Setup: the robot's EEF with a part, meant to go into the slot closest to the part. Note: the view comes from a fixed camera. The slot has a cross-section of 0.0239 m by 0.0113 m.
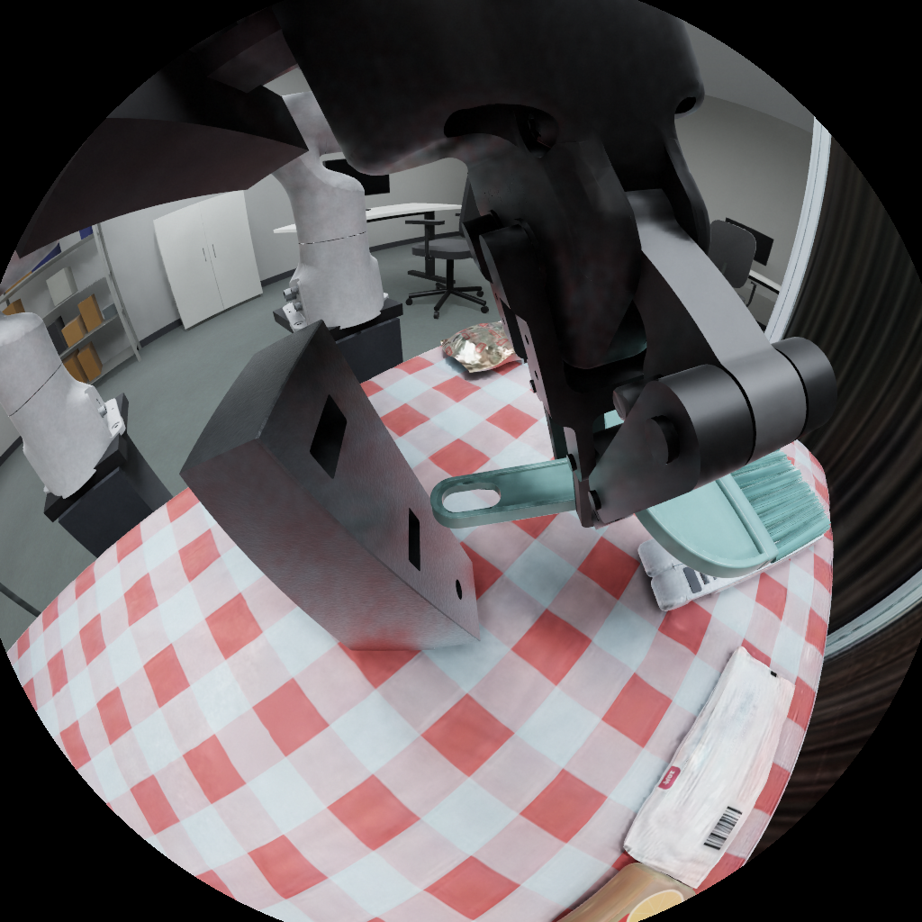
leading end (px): (431,505)
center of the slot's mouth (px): (414,539)
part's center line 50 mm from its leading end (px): (557,486)
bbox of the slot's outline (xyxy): [408, 506, 420, 572]
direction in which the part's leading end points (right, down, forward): [-0.99, 0.14, -0.05]
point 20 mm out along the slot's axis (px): (463,528)
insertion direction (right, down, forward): [-0.95, 0.25, 0.16]
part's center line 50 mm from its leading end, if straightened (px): (560,473)
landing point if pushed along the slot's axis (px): (406,511)
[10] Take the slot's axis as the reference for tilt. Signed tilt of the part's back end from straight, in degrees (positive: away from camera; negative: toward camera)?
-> +12.7°
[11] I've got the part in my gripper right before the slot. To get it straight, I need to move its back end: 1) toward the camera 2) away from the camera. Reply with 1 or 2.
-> 1
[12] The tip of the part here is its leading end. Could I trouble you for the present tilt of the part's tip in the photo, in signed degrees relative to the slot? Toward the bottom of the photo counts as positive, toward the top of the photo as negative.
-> -4.9°
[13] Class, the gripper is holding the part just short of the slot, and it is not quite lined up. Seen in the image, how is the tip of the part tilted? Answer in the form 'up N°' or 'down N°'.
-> up 4.9°
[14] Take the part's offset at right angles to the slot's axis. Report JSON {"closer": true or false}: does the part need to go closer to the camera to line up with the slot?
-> {"closer": false}
